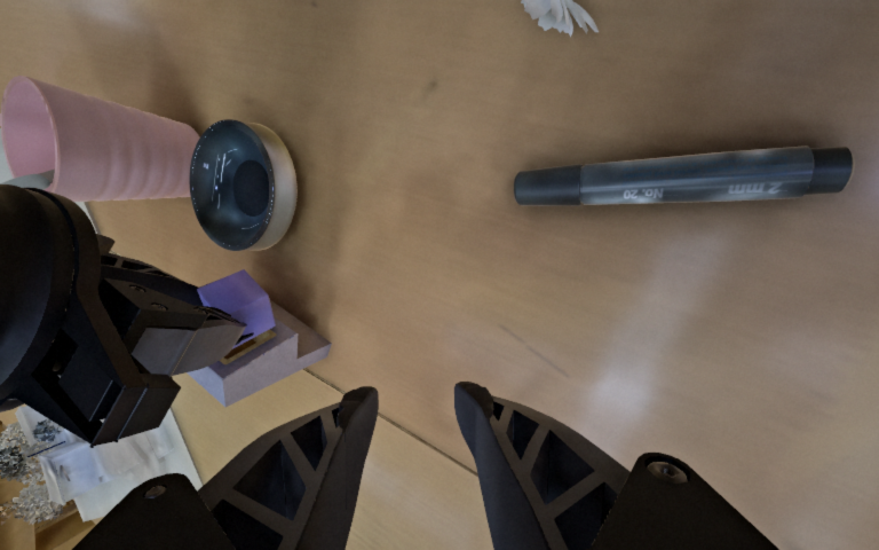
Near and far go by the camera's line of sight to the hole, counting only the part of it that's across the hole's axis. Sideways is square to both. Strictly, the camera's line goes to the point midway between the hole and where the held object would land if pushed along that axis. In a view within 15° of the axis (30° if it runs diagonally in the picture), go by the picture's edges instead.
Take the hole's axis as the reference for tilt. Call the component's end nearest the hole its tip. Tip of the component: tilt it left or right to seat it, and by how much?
Left by 9°
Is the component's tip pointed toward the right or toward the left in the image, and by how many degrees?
Toward the right, 9°
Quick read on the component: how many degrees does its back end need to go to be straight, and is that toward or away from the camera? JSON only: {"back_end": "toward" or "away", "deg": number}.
{"back_end": "away", "deg": 5}
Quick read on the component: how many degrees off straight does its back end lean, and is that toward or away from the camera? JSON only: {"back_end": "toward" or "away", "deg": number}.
{"back_end": "toward", "deg": 5}
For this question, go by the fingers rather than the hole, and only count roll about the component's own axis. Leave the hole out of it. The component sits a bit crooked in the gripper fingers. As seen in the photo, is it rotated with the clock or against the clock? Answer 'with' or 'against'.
with
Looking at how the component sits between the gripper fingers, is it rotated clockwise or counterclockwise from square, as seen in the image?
Clockwise
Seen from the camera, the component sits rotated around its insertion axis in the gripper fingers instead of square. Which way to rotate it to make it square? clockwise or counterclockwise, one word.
counterclockwise
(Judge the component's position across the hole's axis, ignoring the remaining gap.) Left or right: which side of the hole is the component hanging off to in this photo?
right
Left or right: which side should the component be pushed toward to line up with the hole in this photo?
left
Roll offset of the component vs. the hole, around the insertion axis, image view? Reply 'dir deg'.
cw 10
